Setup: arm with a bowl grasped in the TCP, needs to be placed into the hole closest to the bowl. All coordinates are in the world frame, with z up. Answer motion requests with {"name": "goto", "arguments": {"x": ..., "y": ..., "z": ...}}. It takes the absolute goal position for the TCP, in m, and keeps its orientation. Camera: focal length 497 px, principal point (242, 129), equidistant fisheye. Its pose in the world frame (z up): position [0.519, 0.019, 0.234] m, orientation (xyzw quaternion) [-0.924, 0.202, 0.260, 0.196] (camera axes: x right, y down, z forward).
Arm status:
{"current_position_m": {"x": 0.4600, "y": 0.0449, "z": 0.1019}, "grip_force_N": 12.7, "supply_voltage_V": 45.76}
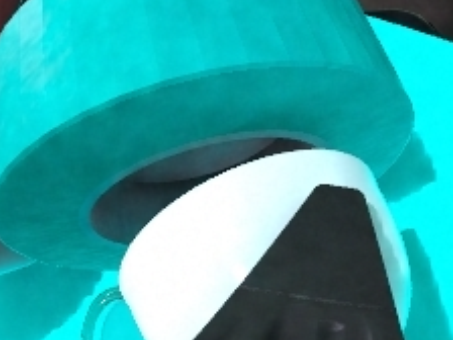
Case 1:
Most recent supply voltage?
45.76 V
